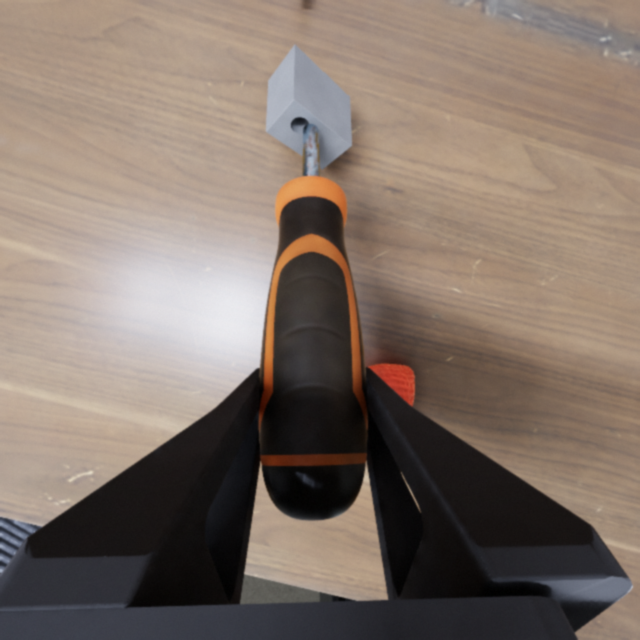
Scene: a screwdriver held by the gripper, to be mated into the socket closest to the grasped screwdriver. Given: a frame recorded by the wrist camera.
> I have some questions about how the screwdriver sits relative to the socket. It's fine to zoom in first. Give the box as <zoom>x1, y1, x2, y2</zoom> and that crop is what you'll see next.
<zoom>260, 100, 360, 200</zoom>
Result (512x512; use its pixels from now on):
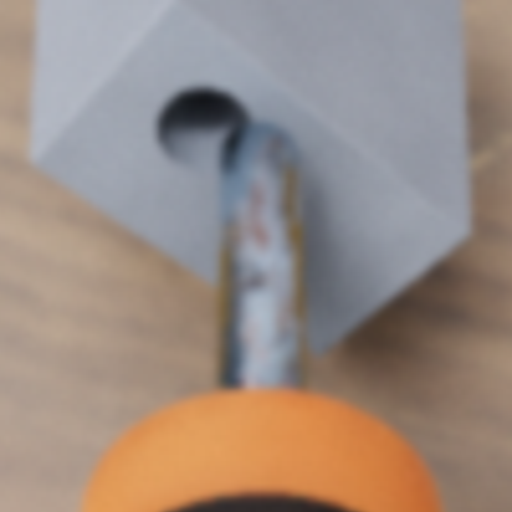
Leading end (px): (260, 160)
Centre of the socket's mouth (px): (205, 131)
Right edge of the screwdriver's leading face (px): (301, 161)
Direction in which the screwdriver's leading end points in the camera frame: [-0.02, -0.92, 0.40]
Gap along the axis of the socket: 1.8 mm
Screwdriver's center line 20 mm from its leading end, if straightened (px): (259, 323)
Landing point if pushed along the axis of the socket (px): (260, 146)
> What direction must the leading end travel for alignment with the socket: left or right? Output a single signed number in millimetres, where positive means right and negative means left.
-5.5
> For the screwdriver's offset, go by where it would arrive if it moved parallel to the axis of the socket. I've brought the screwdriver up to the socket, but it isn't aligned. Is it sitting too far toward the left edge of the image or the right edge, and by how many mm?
The right edge, 5.5 mm
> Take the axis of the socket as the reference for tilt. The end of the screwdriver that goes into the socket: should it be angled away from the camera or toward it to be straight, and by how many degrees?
Toward the camera, 8.5°
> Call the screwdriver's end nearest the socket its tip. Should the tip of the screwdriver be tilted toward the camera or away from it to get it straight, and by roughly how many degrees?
Toward the camera, 8.5°
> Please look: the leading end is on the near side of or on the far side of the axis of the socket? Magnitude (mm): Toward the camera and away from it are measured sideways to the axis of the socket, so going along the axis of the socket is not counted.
1.4 mm to the far side
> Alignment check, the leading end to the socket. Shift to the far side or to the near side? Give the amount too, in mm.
1.4 mm to the near side
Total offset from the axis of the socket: 5.7 mm
